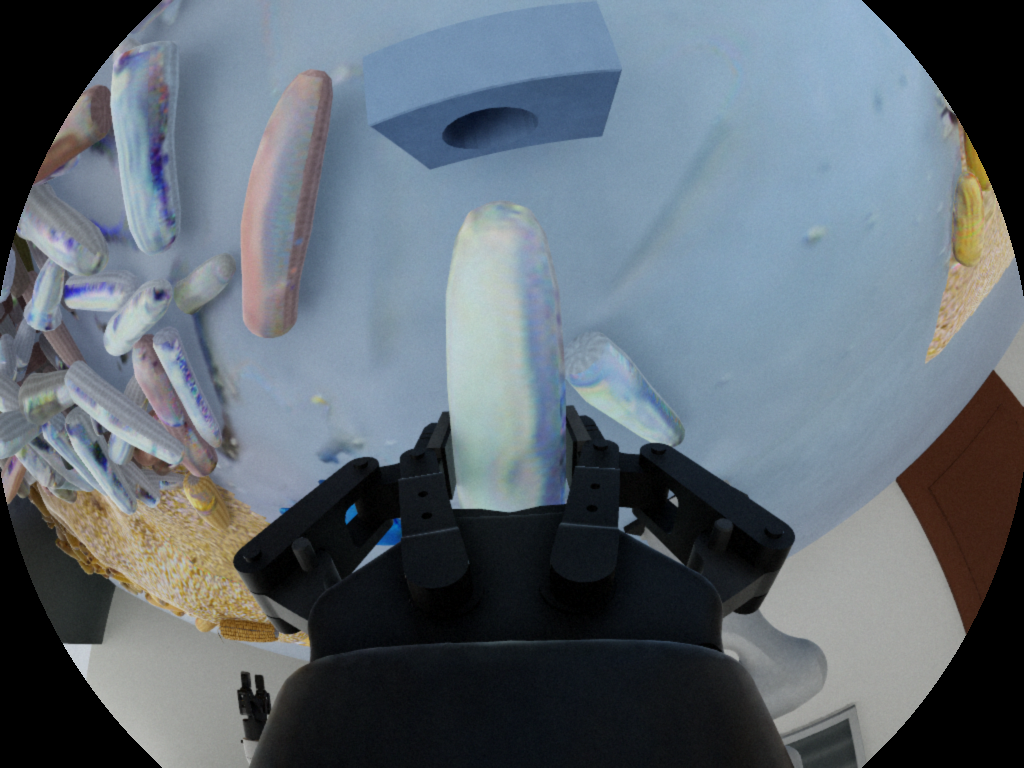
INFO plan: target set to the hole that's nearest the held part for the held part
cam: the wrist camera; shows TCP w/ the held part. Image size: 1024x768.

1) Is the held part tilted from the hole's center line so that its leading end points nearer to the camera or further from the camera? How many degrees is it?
Further, 6°
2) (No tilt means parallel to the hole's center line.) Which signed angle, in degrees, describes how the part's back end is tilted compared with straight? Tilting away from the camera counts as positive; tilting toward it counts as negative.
-6°
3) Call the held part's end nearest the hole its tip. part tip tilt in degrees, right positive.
7
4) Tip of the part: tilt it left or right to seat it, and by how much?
Left by 7°
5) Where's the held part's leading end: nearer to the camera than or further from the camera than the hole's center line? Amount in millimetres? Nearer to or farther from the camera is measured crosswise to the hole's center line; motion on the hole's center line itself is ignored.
Nearer, 0.5 mm
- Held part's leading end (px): [499, 205]
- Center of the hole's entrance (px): [490, 130]
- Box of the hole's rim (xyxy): [442, 107, 538, 148]
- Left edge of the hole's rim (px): [442, 139]
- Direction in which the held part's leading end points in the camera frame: [-0.05, -0.99, -0.16]
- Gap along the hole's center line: 33.6 mm
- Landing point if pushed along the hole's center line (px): [485, 130]
